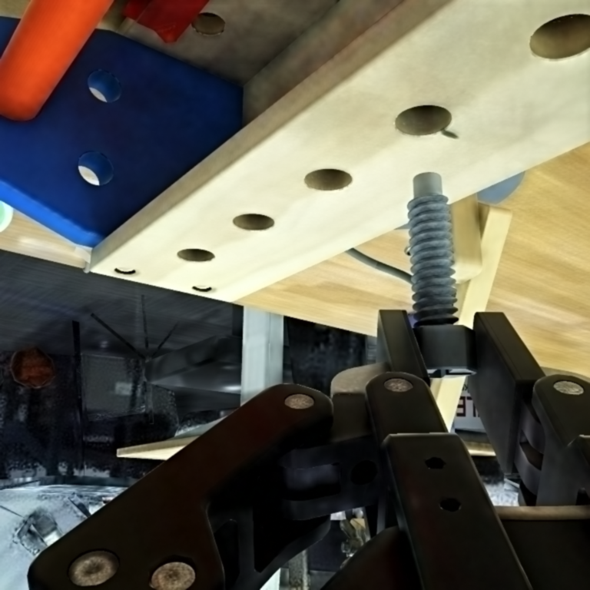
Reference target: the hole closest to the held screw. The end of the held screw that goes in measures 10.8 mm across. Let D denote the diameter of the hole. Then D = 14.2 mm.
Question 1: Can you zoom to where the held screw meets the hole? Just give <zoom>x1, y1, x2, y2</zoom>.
<zoom>280, 60, 560, 340</zoom>
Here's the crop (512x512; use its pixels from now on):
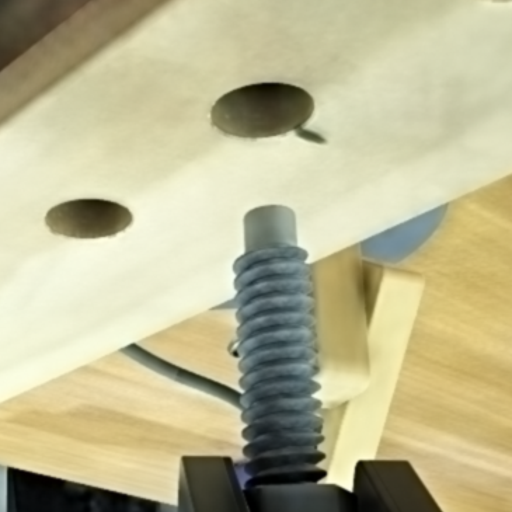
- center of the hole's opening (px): (262, 112)
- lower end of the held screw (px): (269, 213)
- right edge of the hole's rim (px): (314, 107)
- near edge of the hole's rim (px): (260, 83)
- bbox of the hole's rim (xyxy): [211, 83, 314, 140]
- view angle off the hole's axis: 58°
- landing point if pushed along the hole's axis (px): (264, 134)
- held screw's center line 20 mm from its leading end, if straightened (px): (276, 344)

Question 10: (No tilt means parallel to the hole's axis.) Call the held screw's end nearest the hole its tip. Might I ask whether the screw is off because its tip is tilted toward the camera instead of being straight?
Yes

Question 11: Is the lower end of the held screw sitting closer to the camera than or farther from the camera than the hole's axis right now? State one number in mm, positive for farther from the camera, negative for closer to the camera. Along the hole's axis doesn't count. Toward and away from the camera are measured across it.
+5.9
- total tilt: 4°
